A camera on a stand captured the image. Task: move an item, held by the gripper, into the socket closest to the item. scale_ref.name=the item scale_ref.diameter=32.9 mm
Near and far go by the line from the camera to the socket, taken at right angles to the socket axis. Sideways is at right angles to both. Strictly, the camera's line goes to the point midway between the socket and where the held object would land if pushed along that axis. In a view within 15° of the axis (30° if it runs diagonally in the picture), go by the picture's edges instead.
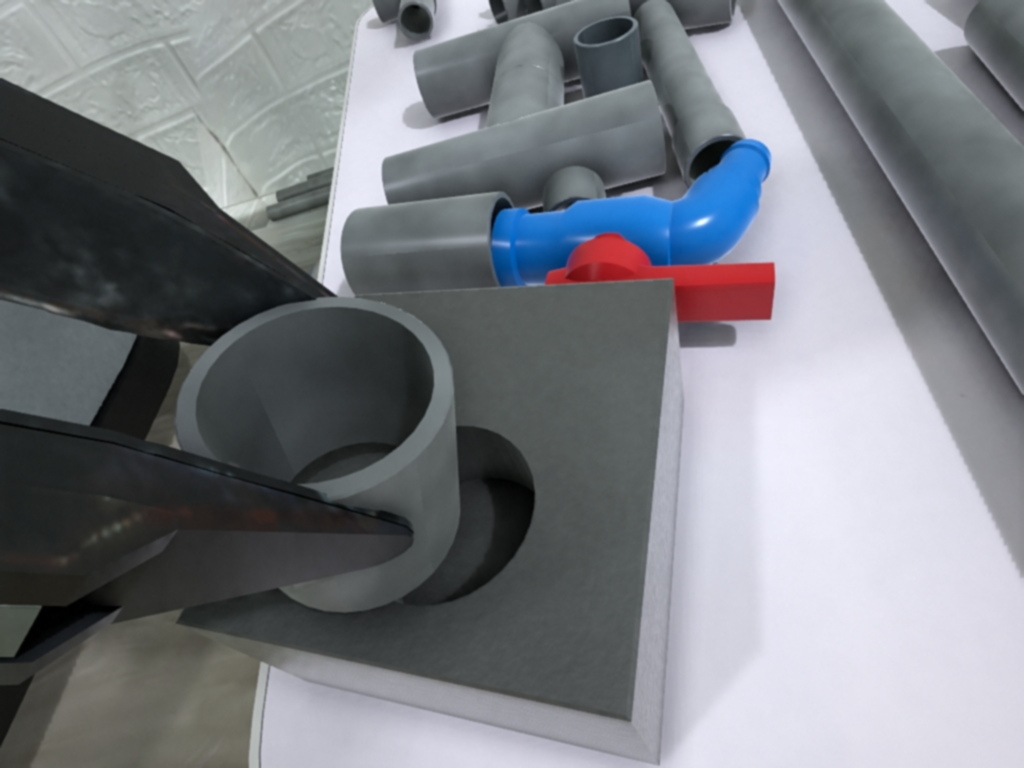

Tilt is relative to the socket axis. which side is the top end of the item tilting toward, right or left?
right

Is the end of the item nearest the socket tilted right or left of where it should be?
left
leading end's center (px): [360, 512]
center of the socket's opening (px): [440, 506]
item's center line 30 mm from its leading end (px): [323, 399]
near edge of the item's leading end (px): [417, 587]
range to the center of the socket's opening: 10.2 cm
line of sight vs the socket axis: 36 degrees
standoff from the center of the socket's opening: 5.8 mm
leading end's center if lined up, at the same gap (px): [427, 490]
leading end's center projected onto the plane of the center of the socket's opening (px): [376, 527]
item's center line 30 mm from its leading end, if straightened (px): [252, 406]
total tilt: 18 degrees
